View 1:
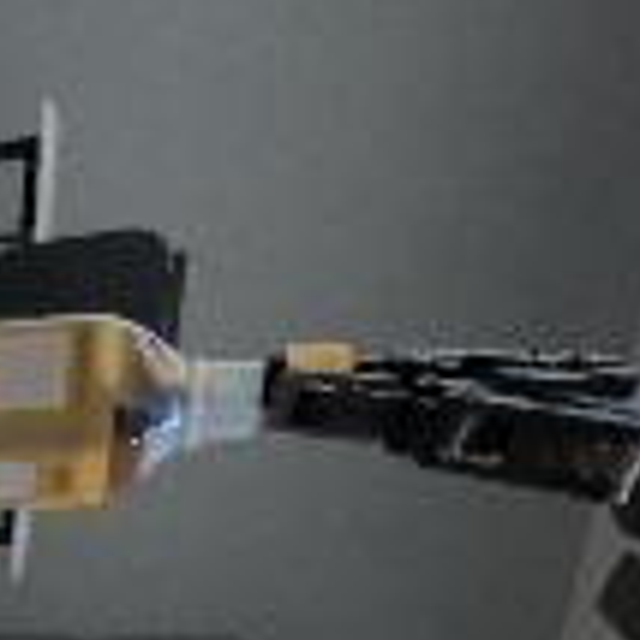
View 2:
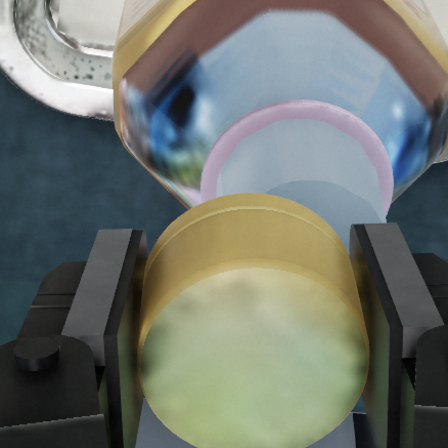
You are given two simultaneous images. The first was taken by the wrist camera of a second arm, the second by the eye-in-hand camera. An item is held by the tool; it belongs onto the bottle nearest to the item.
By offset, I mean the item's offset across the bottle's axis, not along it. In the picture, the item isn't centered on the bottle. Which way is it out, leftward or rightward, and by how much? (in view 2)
Leftward, 9.3 mm
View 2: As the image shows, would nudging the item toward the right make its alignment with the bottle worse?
No
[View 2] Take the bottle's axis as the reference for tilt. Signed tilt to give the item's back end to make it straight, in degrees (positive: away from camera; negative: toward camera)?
+5.0°
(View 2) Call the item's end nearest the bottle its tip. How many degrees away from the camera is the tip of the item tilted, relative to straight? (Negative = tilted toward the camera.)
5.0°
